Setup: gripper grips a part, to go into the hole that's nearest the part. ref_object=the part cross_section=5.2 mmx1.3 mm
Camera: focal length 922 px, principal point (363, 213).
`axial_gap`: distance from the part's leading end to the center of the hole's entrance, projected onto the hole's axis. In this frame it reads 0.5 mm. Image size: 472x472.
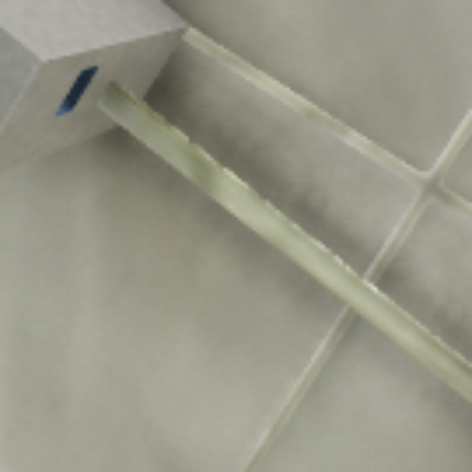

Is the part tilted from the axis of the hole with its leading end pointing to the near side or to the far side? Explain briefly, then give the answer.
If it were straight, the part would be seen about 72° from end-on
It's seen about 74° from end-on
Its tail end leans 74 - 72 = 2° to the far side, so its leading end points to the near side
=> near side
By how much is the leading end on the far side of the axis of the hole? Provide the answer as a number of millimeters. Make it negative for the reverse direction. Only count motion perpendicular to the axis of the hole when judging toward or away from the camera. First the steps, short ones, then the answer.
Leading end at (105, 92), hole at (76, 91)
Gap along the axis ≈ 0.5 mm
Pushed straight in, it lands at (102, 90)
Its miss has a component of 18.5 px to the far side
Scale that way ≈ 2.15 px/mm
Offset = 18.5 / 2.15 = 8.6 mm
=> 8.6
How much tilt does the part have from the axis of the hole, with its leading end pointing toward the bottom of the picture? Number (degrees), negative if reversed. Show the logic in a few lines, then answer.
Leading end at (105, 92)
50 mm back along its center line: (352, 289)
If it were straight, that would be at (347, 295)
The difference has a component of 7.7 px toward the top of the picture
At about 6.34 px/mm, that's 7.7 / 6.34 = 1.2 mm
Its tail end leans asin(1.2 / 50) = 1° that way, so its leading end points toward the bottom of the picture
=> 1
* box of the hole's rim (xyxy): [54, 65, 99, 116]
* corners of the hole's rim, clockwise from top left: (81, 70), (99, 65), (72, 110), (54, 116)
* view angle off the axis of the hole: 71 deg
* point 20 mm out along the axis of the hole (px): (179, 177)
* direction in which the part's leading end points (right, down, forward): [-0.78, -0.62, -0.02]
